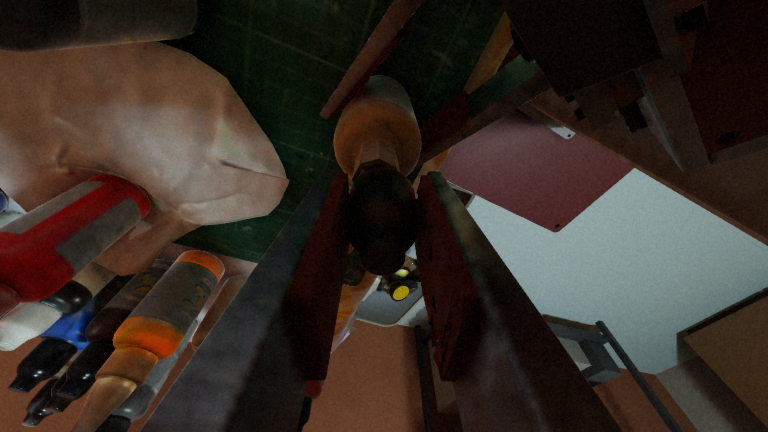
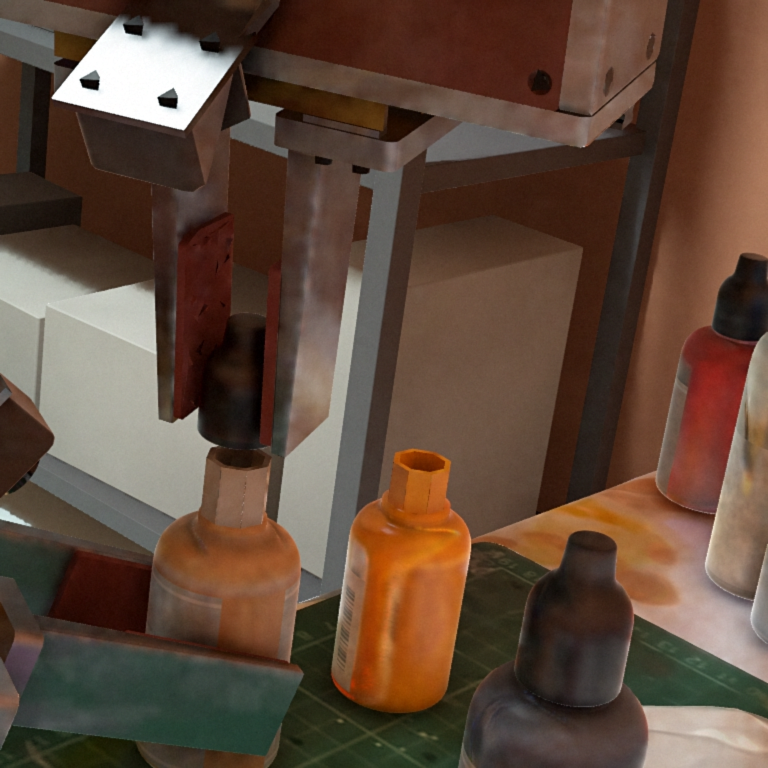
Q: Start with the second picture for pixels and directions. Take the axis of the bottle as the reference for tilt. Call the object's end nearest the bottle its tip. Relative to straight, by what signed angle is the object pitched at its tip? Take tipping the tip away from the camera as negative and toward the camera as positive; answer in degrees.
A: -3°
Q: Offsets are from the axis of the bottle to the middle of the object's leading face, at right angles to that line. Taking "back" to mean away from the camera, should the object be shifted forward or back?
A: forward
